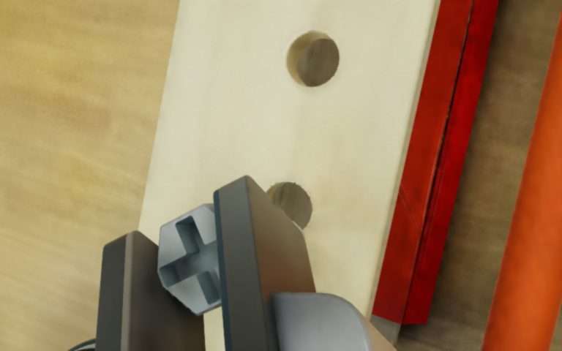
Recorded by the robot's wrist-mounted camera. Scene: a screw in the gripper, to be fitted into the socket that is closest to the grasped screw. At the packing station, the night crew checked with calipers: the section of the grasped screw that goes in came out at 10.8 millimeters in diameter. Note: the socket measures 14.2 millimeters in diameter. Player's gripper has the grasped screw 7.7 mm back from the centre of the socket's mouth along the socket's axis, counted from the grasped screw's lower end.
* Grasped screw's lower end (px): [292, 238]
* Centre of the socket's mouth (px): [285, 208]
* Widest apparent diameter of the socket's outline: 54 px
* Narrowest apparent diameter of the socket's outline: 51 px
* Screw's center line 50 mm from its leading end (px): [203, 259]
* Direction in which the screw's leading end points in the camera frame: [0.33, 0.03, 0.94]
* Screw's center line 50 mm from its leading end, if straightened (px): [205, 273]
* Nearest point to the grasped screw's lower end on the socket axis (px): [276, 211]
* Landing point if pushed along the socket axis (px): [300, 234]
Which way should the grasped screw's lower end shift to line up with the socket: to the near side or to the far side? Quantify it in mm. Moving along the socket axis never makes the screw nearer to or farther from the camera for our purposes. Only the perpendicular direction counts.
Far side, 1.8 mm
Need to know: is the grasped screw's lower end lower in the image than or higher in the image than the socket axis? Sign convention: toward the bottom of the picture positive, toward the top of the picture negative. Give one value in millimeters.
7.9
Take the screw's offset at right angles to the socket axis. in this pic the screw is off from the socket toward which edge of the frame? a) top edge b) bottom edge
b
